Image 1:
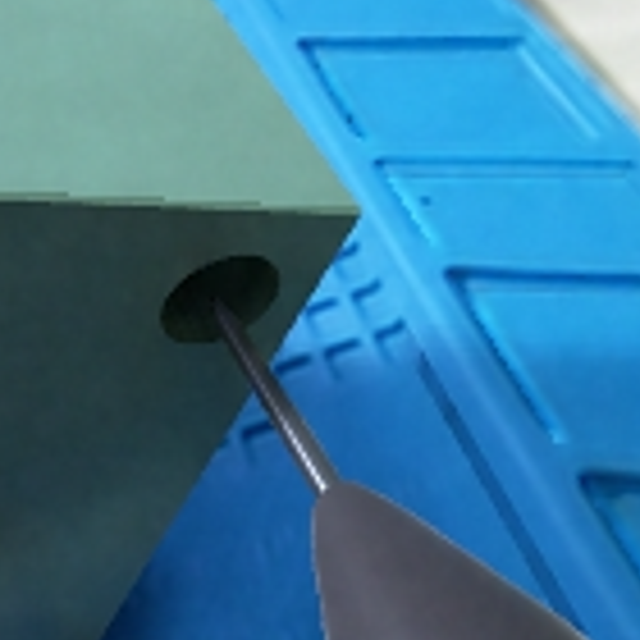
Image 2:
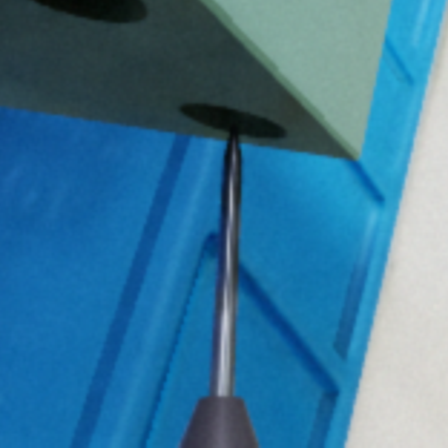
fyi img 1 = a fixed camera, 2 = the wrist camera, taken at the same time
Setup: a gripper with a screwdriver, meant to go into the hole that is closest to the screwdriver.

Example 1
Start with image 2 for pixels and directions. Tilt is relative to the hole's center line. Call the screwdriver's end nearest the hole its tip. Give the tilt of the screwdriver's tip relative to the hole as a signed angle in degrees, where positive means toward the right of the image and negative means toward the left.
-11°

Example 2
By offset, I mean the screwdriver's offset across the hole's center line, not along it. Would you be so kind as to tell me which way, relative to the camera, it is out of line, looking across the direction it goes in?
Toward the camera

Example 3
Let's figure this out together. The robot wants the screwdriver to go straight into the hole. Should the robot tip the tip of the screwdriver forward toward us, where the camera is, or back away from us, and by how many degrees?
Forward toward us, 16 degrees.

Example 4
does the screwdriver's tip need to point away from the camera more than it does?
no

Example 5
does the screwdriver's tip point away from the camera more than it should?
yes
